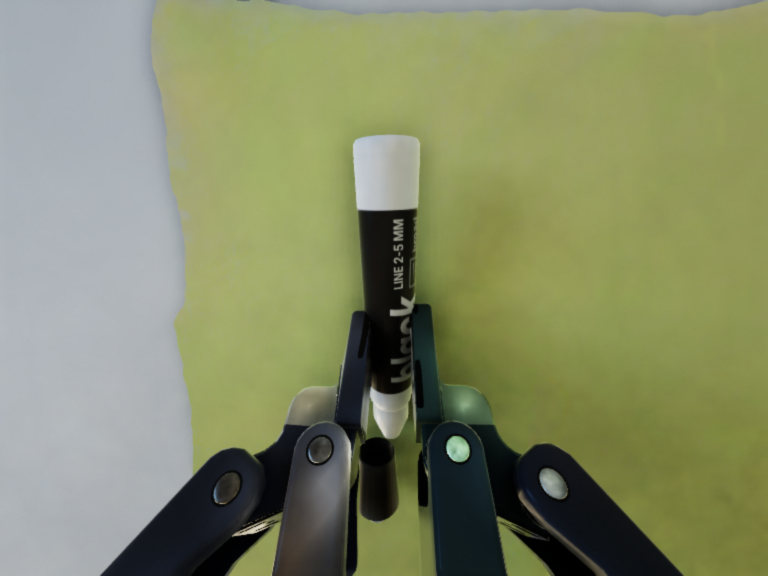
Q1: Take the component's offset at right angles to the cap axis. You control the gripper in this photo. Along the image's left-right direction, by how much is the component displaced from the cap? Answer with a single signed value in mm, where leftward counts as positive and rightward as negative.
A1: -6.3 mm
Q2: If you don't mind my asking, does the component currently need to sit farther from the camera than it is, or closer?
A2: closer
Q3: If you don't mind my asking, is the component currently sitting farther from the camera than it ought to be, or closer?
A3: farther
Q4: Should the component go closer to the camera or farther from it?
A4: Closer
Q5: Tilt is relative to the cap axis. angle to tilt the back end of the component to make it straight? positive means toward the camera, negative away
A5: -11°
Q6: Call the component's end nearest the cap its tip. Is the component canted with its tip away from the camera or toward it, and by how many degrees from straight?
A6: Tip away from the camera, 11°
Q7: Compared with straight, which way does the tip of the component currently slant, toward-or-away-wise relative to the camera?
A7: Away from the camera
